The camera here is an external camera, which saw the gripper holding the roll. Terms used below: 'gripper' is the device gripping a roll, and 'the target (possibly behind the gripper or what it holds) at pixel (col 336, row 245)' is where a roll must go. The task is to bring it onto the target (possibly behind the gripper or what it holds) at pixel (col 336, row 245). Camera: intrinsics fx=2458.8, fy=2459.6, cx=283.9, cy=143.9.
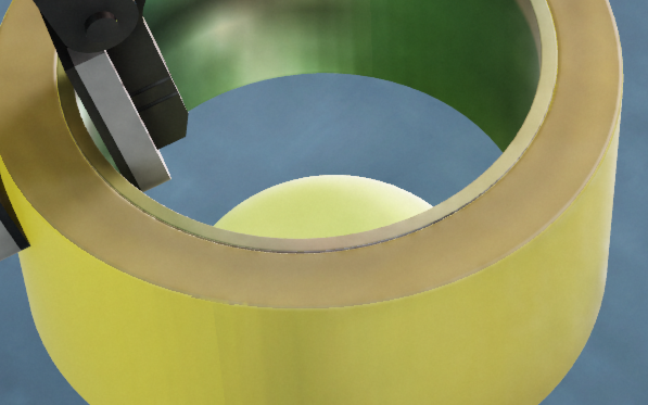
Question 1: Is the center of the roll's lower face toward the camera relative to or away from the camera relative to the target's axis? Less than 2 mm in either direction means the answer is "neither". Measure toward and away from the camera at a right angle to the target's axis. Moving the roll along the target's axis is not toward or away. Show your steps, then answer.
Leading end at [317, 233], target at [336, 245]
Gap along the axis ≈ 9.9 mm
Pushed straight on, it lands at [316, 266]
Its miss has a component of 21.3 px toward the camera
Scale that way ≈ 4.47 px/mm
Offset = 21.3 / 4.47 = 4.8 mm
Final answer: Toward
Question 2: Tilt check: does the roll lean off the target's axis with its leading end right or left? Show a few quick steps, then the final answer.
Leading end at [317, 233]
30 mm back along its center line: [310, 125]
If it were straight, that would be at [319, 126]
The difference has a component of 8.8 px left
At about 5.97 px/mm, that's 8.8 / 5.97 = 1.5 mm
Its tail end leans asin(1.5 / 30) = 3° that way, so its leading end points right
Final answer: Right
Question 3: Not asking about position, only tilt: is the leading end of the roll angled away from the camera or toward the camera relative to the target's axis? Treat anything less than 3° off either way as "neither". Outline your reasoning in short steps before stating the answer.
Leading end at [317, 233]
30 mm back along its center line: [310, 125]
If it were straight, that would be at [319, 126]
The difference has a component of 1.2 px away from the camera
At about 4.63 px/mm, that's 1.2 / 4.63 = 0.3 mm
Its tail end leans asin(0.3 / 30) = 1° that way, so its leading end points toward the camera
Final answer: neither
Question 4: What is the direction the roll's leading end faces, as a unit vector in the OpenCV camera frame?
[0.05, 0.63, 0.77]
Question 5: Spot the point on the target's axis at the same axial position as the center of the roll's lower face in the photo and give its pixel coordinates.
[337, 212]
